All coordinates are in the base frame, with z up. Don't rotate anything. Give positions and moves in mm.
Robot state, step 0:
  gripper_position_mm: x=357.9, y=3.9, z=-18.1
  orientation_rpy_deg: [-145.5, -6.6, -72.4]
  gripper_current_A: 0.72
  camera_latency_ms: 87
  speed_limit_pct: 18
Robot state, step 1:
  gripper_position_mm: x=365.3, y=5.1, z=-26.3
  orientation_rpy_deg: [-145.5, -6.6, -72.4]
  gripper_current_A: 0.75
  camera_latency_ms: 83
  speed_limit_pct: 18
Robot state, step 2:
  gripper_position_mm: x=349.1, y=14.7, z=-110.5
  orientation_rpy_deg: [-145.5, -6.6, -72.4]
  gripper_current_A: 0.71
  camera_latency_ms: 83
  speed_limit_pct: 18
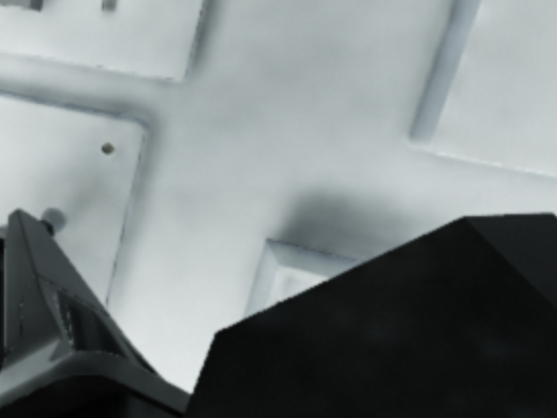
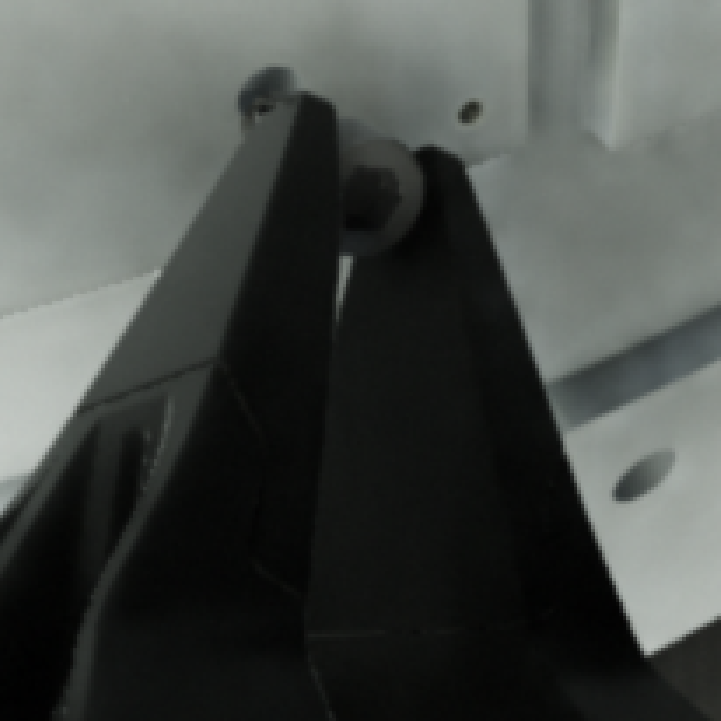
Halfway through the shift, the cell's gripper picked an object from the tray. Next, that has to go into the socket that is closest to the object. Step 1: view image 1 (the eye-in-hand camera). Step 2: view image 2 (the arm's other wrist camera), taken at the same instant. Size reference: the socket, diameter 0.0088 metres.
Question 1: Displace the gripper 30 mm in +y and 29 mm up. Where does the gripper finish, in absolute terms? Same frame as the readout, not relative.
x=349.1, y=44.7, z=-81.5
